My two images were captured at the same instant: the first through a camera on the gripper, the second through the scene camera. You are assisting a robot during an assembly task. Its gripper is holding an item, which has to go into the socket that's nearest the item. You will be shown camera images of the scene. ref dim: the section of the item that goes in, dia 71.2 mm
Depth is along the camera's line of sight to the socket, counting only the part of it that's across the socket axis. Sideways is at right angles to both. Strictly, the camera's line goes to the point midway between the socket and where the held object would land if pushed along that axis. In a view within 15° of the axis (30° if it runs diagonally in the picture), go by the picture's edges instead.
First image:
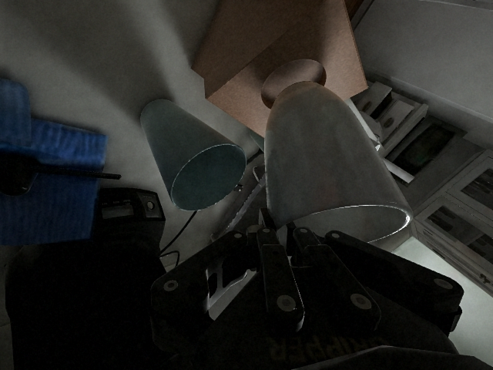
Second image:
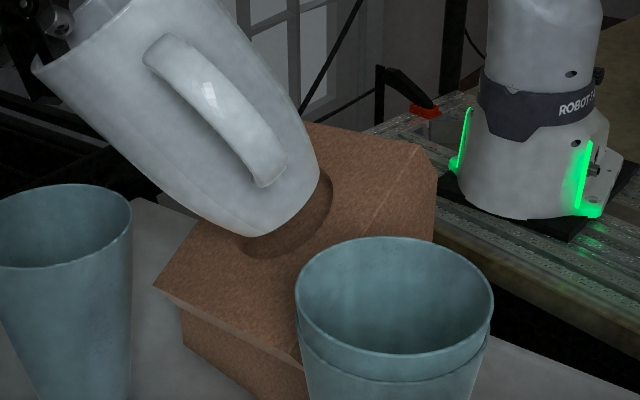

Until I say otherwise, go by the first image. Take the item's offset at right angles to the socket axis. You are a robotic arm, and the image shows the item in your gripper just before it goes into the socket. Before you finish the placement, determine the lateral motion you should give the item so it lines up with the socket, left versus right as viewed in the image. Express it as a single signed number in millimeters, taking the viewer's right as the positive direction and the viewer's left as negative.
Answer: -1.7 mm
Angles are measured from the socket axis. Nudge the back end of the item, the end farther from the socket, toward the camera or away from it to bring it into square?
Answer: Away from it
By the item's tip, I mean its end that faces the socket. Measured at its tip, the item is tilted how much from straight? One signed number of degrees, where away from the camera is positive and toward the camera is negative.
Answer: +13°
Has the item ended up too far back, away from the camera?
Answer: Yes
